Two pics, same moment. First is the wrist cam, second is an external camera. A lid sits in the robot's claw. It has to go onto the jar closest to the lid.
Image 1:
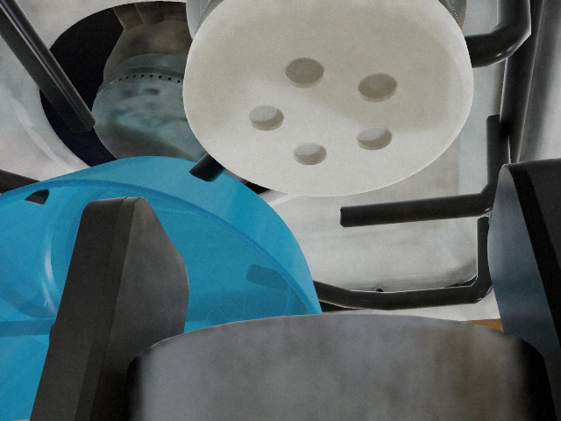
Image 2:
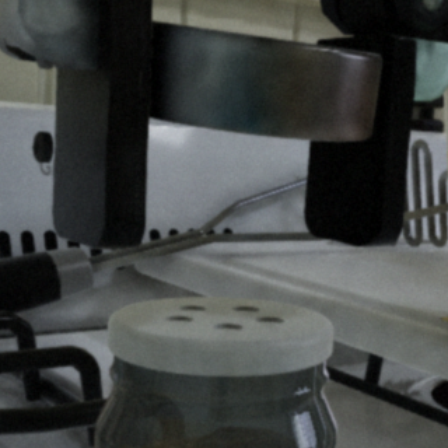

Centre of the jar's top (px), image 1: (325, 116)
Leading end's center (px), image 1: (330, 374)
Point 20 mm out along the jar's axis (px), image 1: (328, 241)
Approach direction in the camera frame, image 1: [0.03, -0.82, 0.57]
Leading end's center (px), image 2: (242, 120)
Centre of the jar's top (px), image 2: (223, 316)
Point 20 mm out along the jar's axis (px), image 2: (228, 203)
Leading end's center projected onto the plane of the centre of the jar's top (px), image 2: (232, 321)
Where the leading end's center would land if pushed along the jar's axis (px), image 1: (325, 138)
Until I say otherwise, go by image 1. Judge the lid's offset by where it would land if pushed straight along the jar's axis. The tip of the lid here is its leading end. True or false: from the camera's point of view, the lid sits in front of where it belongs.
False
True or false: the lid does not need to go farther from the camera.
True
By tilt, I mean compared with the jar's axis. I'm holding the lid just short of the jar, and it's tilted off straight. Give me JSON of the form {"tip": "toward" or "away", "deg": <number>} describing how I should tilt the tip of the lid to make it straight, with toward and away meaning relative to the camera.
{"tip": "away", "deg": 7}
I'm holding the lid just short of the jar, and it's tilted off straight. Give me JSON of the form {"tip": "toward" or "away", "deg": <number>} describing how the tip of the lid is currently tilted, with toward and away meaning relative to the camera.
{"tip": "toward", "deg": 7}
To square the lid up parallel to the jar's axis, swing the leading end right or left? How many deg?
1° right
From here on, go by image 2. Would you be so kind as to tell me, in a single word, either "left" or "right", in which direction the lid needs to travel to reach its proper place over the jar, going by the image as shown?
left
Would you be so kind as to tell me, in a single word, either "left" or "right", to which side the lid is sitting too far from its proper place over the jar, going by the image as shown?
right
